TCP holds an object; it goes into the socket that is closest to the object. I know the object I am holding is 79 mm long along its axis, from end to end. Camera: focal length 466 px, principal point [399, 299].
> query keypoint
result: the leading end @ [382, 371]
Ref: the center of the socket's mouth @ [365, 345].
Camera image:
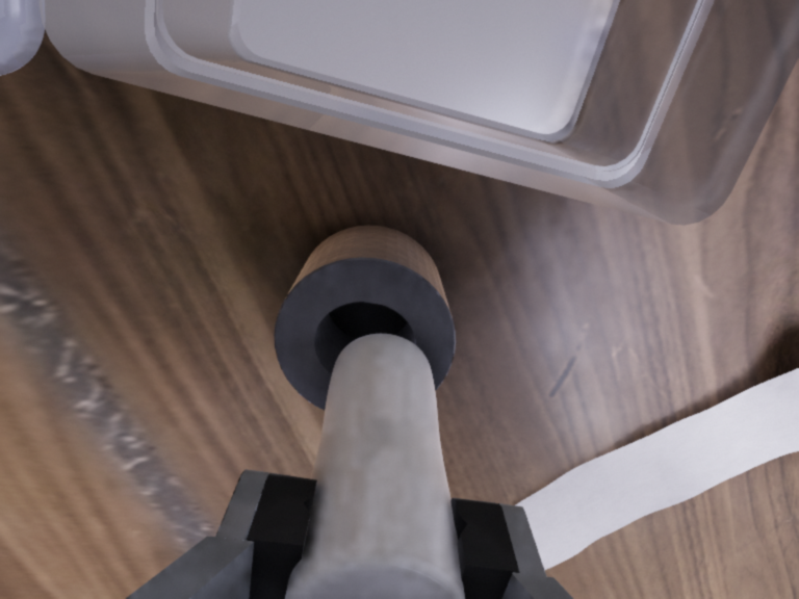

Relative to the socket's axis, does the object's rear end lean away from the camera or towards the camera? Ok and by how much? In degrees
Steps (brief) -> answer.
Leading end at [382, 371]
50 mm back along its center line: [379, 489]
If it were straight, that would be at [379, 485]
The difference has a component of 4.0 px away from the camera
At about 3.48 px/mm, that's 4.0 / 3.48 = 1.1 mm
Its rear end leans asin(1.1 / 50) = 1° that way, so its leading end points towards the camera
Answer: Away, 1°
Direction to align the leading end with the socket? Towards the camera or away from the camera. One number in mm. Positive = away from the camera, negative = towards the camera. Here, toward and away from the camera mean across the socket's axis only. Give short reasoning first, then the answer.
Leading end at [382, 371], socket at [365, 345]
Gap along the axis ≈ 1.6 mm
Pushed straight in, it lands at [382, 368]
Its miss has a component of 22.5 px away from the camera
Scale that way ≈ 2.73 px/mm
Offset = 22.5 / 2.73 = 8.2 mm
Answer: -8.2
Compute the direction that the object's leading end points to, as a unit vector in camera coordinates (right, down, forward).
[-0.02, -0.39, 0.92]
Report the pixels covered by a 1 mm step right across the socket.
3.1
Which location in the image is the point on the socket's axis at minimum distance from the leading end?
[365, 347]
